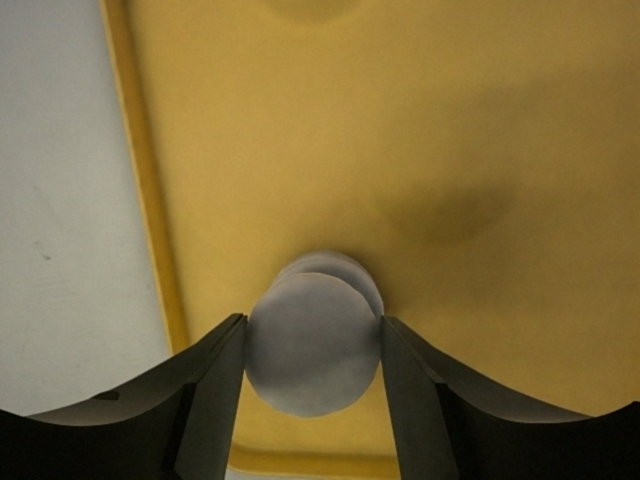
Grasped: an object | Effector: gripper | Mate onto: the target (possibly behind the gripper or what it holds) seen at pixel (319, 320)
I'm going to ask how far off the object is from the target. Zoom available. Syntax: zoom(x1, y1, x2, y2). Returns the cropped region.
zoom(230, 210, 470, 450)
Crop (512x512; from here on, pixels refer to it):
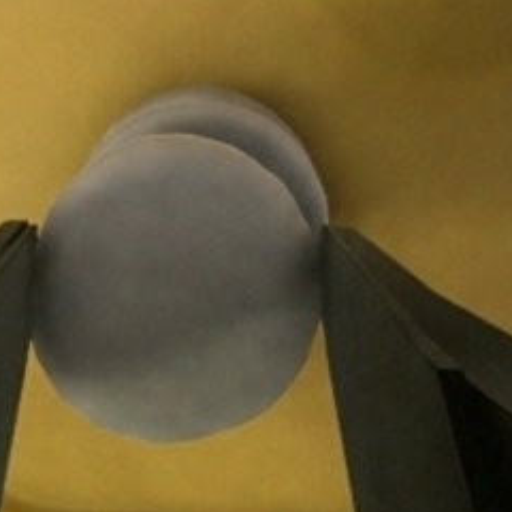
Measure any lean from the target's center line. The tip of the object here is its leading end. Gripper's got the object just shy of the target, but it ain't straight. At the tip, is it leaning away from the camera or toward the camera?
Away
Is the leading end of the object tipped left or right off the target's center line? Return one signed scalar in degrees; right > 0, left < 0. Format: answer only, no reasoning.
-7.6
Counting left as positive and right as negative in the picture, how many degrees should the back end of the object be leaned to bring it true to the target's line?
7.6°
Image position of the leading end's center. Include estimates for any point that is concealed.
(173, 282)
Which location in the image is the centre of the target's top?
(190, 236)
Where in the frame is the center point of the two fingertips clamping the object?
(175, 222)
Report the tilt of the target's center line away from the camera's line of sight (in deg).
27.0°
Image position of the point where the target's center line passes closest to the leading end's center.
(173, 284)
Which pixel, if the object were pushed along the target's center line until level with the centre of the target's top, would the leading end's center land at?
(190, 234)
